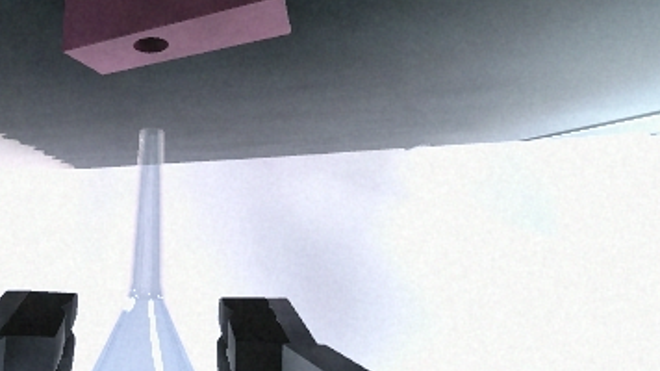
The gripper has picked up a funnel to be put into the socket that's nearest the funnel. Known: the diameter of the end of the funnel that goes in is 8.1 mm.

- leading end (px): (151, 131)
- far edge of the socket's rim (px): (151, 53)
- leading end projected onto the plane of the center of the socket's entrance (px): (148, 43)

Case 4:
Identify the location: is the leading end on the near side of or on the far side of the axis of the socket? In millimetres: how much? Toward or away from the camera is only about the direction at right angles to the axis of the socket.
1.6 mm to the near side

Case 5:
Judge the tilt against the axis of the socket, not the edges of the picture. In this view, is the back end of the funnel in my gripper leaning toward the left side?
Yes

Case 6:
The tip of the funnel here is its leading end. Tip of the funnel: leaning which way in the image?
Right

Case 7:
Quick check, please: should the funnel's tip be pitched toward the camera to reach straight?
Yes

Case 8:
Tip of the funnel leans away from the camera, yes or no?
Yes
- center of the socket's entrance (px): (151, 45)

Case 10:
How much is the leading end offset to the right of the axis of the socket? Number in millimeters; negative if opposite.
-0.6
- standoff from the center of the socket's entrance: 25.7 mm
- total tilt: 10°
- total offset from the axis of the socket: 1.7 mm
